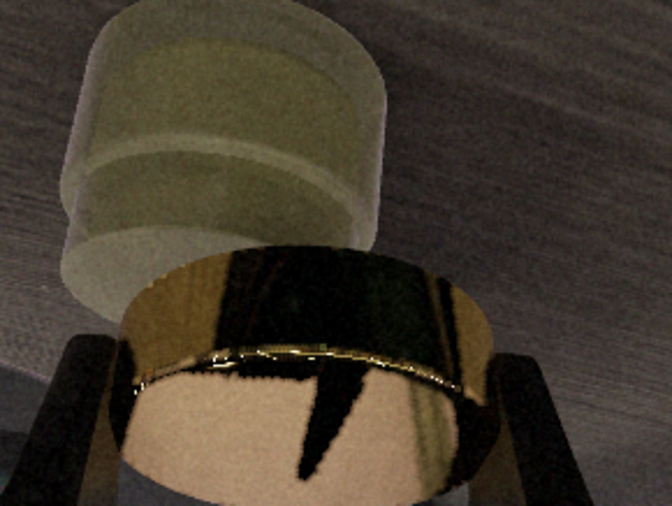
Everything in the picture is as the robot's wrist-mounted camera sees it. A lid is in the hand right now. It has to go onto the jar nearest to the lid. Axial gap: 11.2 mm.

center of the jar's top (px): (206, 298)
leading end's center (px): (305, 352)
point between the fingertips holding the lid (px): (301, 397)
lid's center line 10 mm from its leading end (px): (303, 413)
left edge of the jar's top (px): (59, 279)
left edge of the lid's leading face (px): (119, 337)
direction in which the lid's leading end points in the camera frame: [0.04, -0.85, 0.53]
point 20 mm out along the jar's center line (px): (188, 415)
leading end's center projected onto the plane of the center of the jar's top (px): (312, 284)
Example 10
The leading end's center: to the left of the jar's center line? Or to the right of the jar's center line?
right
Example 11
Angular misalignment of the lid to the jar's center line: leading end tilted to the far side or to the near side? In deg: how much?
9° to the far side
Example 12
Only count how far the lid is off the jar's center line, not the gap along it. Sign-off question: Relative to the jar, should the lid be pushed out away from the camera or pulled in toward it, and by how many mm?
Out away from the camera, 11 mm
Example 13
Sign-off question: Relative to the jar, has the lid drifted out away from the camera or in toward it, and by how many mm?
In toward the camera, 11 mm
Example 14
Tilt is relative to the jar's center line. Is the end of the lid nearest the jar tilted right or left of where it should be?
left
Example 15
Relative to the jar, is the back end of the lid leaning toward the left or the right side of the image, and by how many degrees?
Toward the right side, 3 degrees
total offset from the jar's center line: 2.0 cm
